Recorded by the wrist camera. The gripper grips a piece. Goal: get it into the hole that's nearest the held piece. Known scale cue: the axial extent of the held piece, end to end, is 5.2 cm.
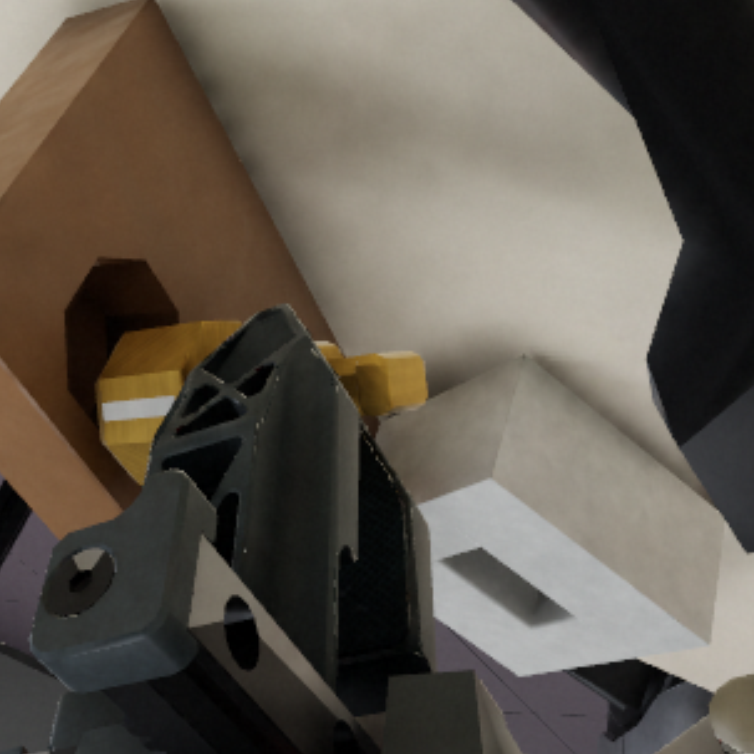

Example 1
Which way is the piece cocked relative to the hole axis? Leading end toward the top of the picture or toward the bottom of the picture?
Down
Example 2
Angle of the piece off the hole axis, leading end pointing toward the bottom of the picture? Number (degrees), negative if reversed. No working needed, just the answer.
4.1
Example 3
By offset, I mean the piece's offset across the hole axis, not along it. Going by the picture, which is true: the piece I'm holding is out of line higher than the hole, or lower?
lower
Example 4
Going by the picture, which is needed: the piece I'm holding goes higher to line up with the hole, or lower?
higher
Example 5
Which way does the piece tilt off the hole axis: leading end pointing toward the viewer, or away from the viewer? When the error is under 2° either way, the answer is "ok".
ok
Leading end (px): [138, 408]
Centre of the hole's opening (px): [126, 348]
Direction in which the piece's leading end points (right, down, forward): [-0.81, 0.10, 0.58]
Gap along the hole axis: 2 mm
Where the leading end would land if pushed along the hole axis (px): [129, 408]
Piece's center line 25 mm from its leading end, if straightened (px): [259, 407]
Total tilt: 4.2°
